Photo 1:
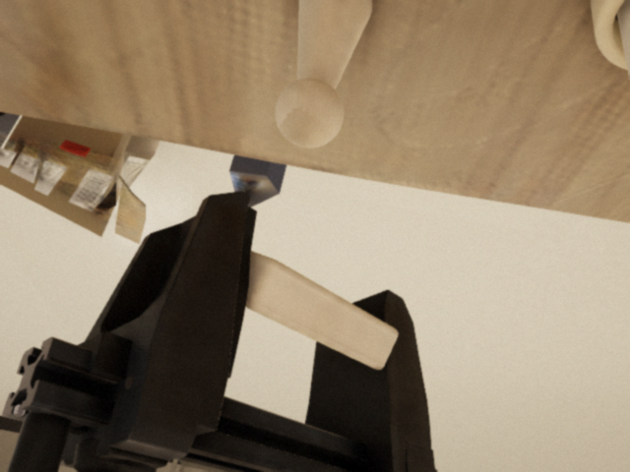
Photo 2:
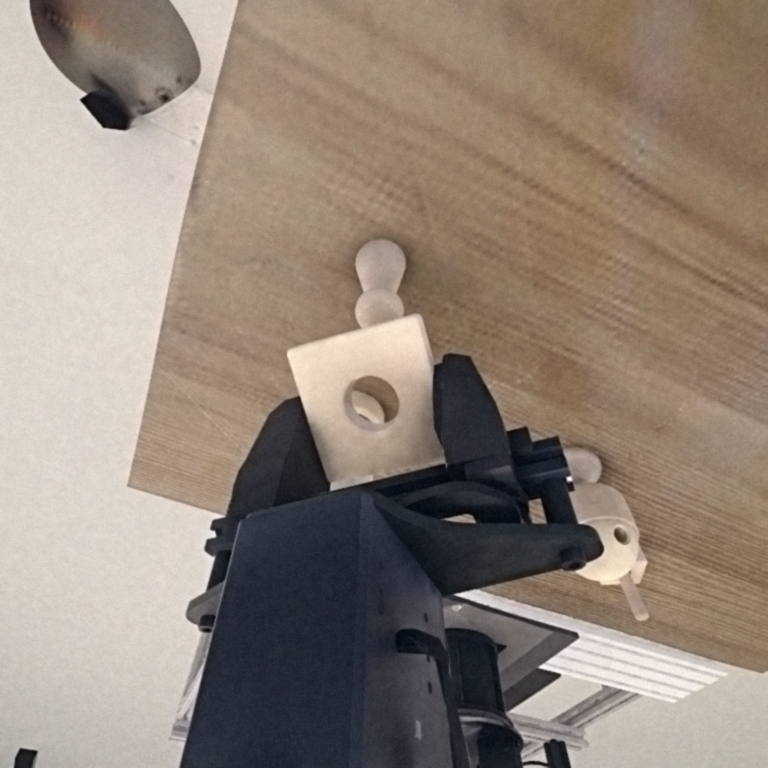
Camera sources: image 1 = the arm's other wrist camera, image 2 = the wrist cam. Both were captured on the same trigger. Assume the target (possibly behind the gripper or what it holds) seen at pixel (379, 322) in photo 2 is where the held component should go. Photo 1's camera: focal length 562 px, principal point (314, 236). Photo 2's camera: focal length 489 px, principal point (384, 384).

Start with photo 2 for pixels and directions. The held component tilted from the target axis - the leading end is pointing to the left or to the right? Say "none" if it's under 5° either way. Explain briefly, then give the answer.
Leading end at (376, 396)
10 mm back along its center line: (369, 404)
If it were straight, that would be at (376, 416)
The difference has a component of 7.1 px to the left
At about 3.23 px/mm, that's 7.1 / 3.23 = 2.2 mm
Its tail end leans asin(2.2 / 10) = 13° that way, so its leading end points to the right
Final answer: Right
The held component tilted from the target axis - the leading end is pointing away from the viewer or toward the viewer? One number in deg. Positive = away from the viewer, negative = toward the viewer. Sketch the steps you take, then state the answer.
Leading end at (376, 396)
10 mm back along its center line: (369, 404)
If it were straight, that would be at (376, 416)
The difference has a component of 9.8 px toward the viewer
At about 2.52 px/mm, that's 9.8 / 2.52 = 3.9 mm
Its tail end leans asin(3.9 / 10) = 23° that way, so its leading end points away from the viewer
Final answer: 23
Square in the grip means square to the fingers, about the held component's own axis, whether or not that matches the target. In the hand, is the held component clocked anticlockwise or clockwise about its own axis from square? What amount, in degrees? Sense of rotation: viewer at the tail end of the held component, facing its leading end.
2° clockwise
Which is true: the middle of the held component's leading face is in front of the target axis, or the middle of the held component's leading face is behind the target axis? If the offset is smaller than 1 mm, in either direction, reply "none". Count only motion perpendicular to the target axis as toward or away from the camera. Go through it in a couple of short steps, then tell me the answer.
Photo 2: leading end at (376, 396), target at (379, 322)
Photo 1: leading end at (284, 275), target at (303, 138)
Let g be the gap along the axis, d the offset away from photo 2's camera, and s the offset to the right in photo 2
s ≈ -0.2 mm
In photo 2 it looks 24.1 mm out along the axis: 0.48 g + 0.88 d = 24.1
In photo 1 it looks 32.6 mm out along the axis: 0.76 g - 0.32 d - 0.57 s = 32.6
Solving: g = 44.1 mm, d = 3.3 mm
Final answer: Behind
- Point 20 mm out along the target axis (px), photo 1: (290, 195)
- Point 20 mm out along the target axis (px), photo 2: (378, 349)
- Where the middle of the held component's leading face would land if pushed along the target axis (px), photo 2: (378, 330)
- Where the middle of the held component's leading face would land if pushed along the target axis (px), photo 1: (315, 137)
